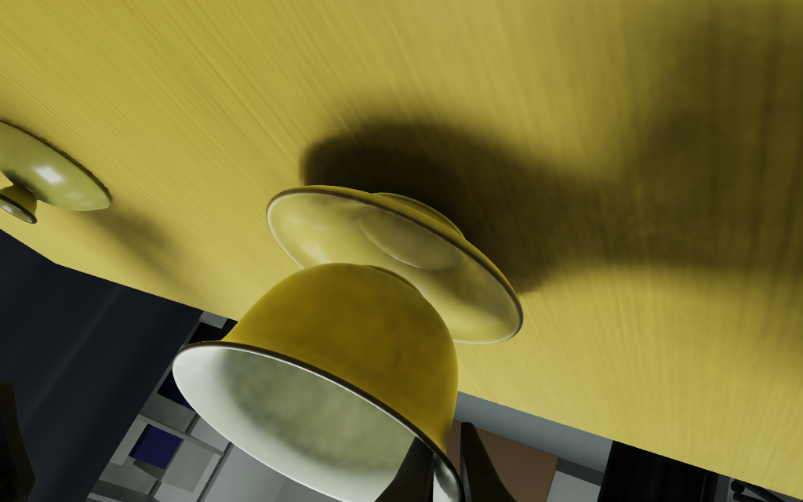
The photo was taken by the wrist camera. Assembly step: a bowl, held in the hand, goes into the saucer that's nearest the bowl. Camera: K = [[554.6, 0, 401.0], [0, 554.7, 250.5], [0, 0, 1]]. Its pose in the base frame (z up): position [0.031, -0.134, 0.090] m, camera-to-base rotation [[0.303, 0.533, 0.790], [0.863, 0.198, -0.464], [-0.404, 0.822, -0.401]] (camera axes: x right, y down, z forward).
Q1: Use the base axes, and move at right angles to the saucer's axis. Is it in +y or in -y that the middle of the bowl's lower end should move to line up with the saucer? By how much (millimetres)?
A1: 1.0 mm +y

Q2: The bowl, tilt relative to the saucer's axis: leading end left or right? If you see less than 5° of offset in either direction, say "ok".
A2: ok

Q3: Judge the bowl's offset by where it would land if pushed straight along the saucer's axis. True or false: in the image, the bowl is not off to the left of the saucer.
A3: True

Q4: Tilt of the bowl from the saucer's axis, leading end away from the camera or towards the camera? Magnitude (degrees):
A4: 14.8° away

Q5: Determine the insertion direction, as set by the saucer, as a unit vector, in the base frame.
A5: [0.00, 0.00, -1.00]

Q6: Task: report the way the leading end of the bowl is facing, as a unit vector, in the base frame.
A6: [0.22, -0.13, -0.97]

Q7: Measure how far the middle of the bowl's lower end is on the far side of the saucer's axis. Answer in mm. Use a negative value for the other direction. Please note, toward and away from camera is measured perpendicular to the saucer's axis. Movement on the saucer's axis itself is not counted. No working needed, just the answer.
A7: +4.3

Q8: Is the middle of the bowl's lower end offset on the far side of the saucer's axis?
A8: Yes
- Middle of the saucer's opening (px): (388, 278)
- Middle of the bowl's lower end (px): (383, 297)
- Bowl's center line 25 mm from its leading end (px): (355, 355)
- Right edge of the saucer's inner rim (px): (507, 336)
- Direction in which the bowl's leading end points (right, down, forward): [0.35, -0.70, 0.62]
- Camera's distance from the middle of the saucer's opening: 19.4 cm
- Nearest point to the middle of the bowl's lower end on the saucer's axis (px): (381, 291)
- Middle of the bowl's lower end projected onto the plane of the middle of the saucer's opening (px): (390, 283)
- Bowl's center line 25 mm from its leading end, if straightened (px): (352, 361)
